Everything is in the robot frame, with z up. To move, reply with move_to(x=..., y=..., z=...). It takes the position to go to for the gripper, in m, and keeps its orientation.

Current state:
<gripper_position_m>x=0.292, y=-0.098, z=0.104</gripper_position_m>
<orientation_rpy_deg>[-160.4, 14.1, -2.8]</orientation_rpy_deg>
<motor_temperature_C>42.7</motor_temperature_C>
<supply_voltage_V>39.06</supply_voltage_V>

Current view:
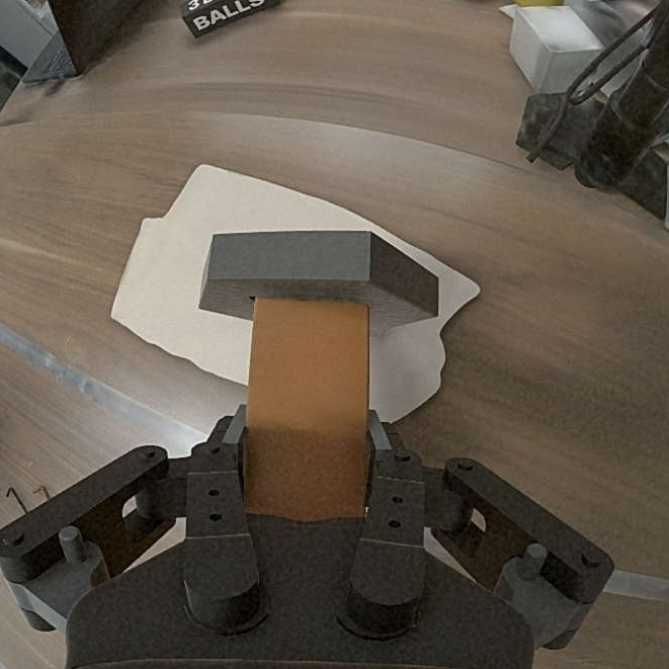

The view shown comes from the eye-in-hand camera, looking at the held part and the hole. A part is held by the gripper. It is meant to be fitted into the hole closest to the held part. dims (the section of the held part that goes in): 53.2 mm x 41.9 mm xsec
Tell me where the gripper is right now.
x=0.292, y=-0.098, z=0.104
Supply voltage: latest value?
39.06 V
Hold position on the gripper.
move_to(x=0.292, y=-0.098, z=0.104)
